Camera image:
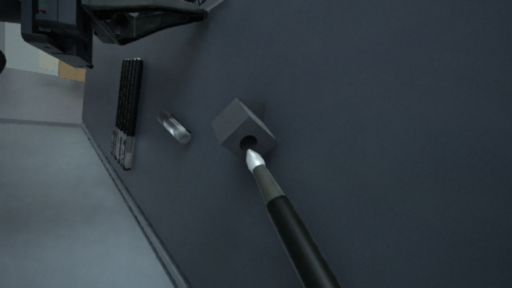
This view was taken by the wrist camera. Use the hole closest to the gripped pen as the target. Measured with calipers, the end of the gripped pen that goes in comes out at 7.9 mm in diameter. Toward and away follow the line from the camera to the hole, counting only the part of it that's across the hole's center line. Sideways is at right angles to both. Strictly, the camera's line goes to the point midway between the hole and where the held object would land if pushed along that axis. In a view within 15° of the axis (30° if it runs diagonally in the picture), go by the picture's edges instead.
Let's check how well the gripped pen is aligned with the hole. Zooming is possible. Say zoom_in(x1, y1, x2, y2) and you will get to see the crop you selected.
zoom_in(210, 110, 310, 210)
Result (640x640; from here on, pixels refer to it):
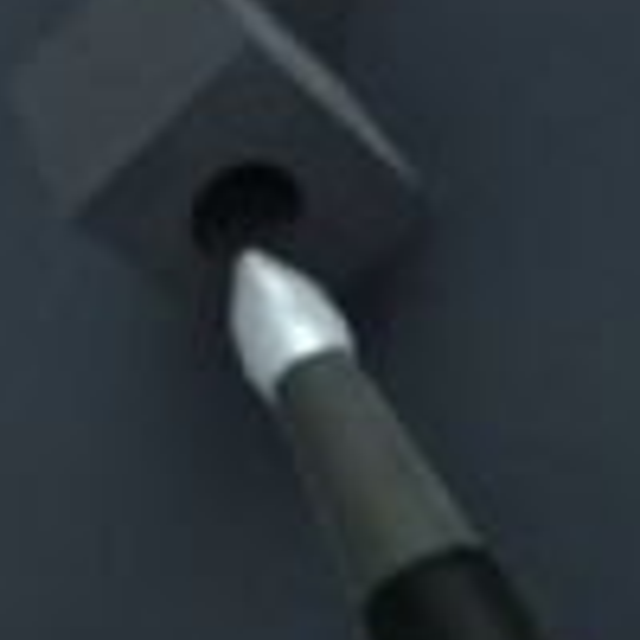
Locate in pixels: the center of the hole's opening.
(245,213)
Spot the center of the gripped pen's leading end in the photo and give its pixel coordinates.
(248,260)
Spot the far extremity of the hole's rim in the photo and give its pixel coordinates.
(269,254)
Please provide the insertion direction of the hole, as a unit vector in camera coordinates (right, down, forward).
[-0.33, -0.52, 0.79]
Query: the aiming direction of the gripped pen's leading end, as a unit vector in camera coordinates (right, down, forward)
[-0.38, -0.64, 0.67]
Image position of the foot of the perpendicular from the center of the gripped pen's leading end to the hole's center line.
(254,227)
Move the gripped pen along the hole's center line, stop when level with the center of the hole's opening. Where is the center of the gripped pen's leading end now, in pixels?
(240,246)
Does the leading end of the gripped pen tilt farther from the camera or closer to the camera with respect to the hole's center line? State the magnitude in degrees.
10° closer
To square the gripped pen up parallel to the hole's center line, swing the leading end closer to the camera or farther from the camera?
farther
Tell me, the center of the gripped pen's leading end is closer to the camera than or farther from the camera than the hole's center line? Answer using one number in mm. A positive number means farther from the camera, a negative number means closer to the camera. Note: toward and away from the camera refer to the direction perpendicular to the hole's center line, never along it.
+2.4
